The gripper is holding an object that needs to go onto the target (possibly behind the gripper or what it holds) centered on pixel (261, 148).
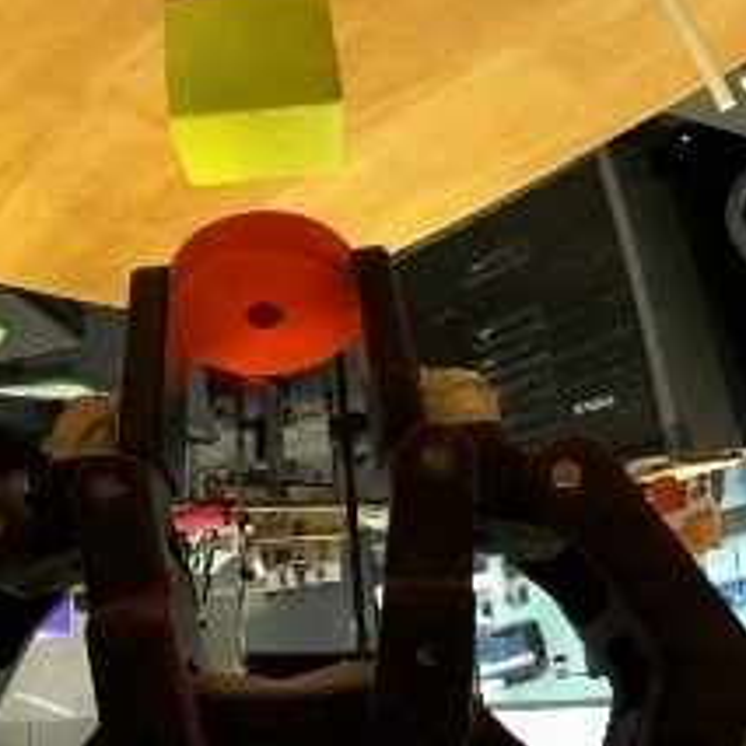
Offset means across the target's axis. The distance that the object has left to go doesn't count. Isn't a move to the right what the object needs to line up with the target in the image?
Yes
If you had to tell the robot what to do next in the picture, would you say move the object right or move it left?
I'd say move it right.
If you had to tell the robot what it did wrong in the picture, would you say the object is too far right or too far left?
I'd say it's too far left.
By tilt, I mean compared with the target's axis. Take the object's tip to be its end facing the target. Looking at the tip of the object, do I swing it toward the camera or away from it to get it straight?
Toward
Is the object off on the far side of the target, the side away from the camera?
Yes
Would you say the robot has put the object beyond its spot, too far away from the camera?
Yes
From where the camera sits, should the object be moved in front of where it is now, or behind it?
in front
